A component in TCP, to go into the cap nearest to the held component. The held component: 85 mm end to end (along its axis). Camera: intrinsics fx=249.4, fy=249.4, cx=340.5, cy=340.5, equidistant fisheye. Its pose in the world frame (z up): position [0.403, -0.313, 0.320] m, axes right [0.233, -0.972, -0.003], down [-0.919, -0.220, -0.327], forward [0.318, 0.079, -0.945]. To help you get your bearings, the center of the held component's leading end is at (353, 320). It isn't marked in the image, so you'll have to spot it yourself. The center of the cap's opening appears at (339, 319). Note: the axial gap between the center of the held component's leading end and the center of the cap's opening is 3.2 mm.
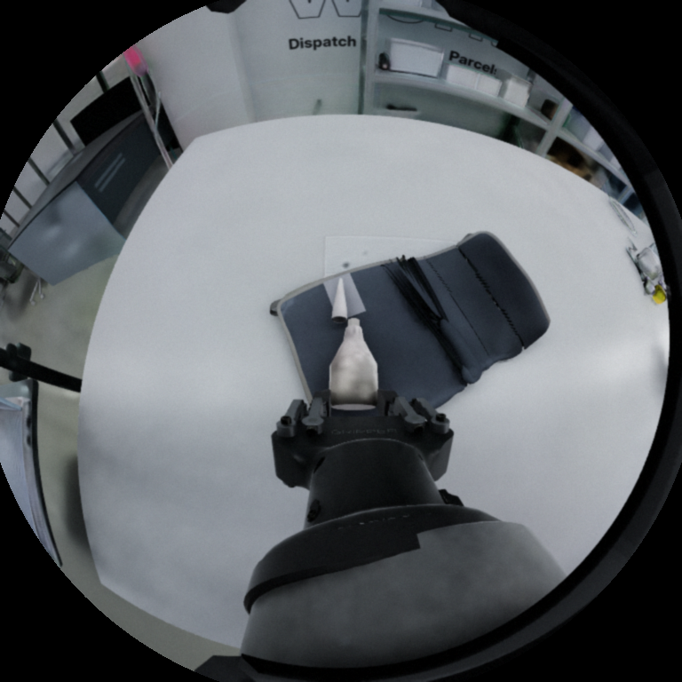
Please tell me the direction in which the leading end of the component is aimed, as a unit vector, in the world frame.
[0.97, 0.21, -0.07]
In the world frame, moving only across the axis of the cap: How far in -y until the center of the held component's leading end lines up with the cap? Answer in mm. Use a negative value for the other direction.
-13.9
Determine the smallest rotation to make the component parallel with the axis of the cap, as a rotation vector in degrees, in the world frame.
[0, -1, 0]
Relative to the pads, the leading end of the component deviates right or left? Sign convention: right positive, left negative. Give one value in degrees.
1.0
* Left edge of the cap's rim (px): (332, 319)
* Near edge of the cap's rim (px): (339, 316)
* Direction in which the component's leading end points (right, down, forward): [0.02, -0.92, 0.39]
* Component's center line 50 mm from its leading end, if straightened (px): (353, 369)
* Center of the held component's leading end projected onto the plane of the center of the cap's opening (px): (353, 317)
